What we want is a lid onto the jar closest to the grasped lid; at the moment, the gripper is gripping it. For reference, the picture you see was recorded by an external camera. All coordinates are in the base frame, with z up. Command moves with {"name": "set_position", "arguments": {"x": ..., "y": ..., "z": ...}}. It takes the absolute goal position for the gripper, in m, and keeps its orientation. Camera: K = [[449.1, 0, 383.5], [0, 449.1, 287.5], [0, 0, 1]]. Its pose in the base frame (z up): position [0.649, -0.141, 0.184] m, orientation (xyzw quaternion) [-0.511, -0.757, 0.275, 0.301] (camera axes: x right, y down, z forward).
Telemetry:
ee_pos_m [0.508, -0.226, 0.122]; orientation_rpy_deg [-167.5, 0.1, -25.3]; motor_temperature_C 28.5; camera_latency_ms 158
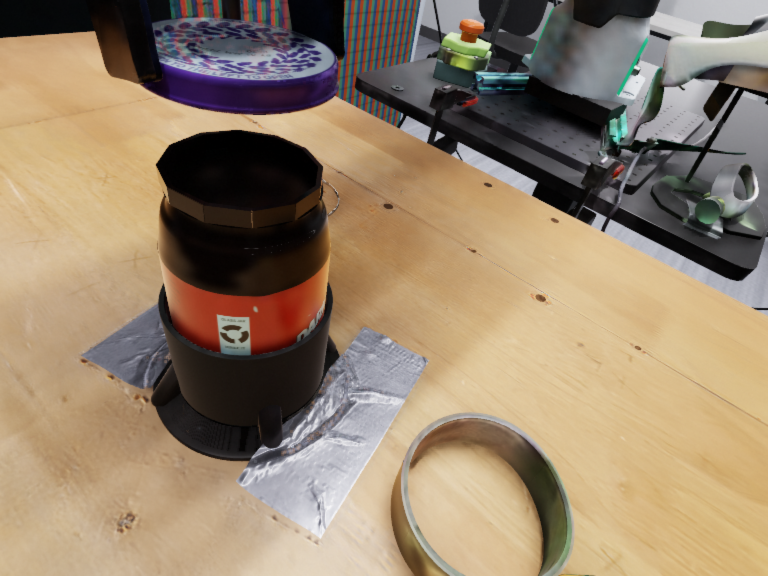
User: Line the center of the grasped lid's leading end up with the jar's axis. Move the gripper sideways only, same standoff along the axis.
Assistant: {"name": "set_position", "arguments": {"x": 0.512, "y": -0.223, "z": 0.122}}
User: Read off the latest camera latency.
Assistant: 158 ms
